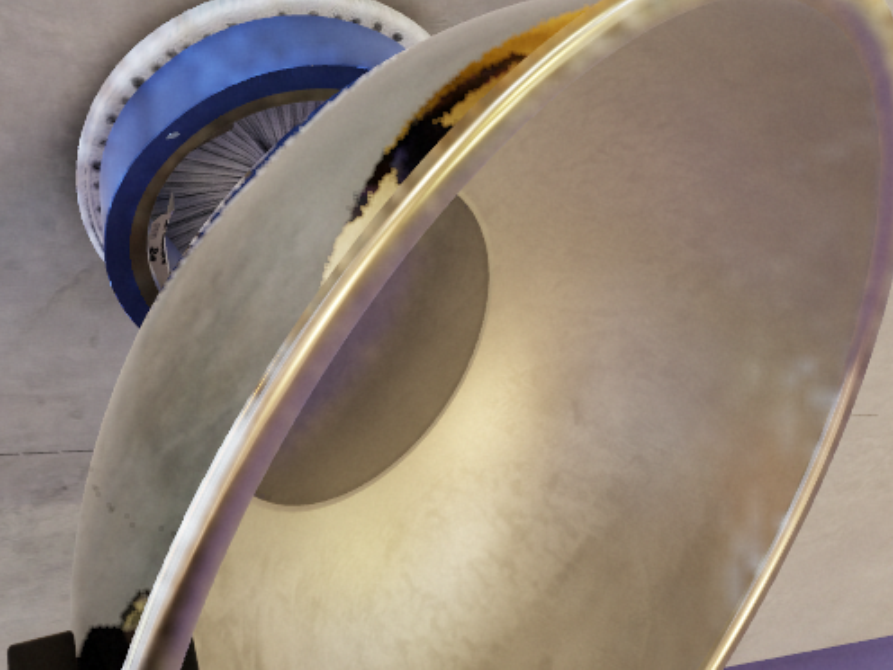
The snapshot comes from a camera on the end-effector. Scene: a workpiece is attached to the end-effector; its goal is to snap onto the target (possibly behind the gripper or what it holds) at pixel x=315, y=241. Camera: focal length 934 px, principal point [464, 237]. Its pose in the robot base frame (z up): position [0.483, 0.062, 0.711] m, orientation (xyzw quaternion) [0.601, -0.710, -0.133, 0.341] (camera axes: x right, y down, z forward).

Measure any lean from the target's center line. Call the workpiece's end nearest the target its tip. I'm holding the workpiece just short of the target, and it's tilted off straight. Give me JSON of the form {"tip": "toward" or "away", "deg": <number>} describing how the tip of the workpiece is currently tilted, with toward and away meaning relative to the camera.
{"tip": "away", "deg": 3}
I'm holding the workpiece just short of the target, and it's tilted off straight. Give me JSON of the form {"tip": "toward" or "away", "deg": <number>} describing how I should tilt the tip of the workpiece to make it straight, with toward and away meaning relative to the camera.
{"tip": "toward", "deg": 3}
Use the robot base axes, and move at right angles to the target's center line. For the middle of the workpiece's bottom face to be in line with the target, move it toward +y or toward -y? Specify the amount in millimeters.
3.6 mm +y
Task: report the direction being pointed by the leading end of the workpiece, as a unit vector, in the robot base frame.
[-0.09, 0.45, -0.89]
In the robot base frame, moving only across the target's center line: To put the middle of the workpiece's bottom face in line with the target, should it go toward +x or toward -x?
+x
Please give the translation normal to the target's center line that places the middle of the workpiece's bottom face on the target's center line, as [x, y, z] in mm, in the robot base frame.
[7.8, 3.6, 0.0]
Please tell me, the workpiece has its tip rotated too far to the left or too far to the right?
Too far to the left.
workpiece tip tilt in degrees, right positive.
-27
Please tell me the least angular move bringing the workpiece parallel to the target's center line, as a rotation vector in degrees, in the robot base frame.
[-27, -5, 0]
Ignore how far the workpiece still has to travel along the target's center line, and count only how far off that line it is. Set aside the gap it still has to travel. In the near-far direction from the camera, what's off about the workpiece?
It's too far from the camera.
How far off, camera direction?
8.2 mm too far from the camera.
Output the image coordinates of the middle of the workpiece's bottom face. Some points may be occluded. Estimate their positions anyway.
[363, 344]
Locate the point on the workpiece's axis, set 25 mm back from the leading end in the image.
[441, 395]
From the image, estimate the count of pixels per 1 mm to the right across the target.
4.2
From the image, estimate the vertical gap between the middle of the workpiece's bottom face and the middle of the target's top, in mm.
29.8
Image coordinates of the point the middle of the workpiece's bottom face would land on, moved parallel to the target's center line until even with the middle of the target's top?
[334, 261]
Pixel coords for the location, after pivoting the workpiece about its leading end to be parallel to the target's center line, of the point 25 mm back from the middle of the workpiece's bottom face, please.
[393, 427]
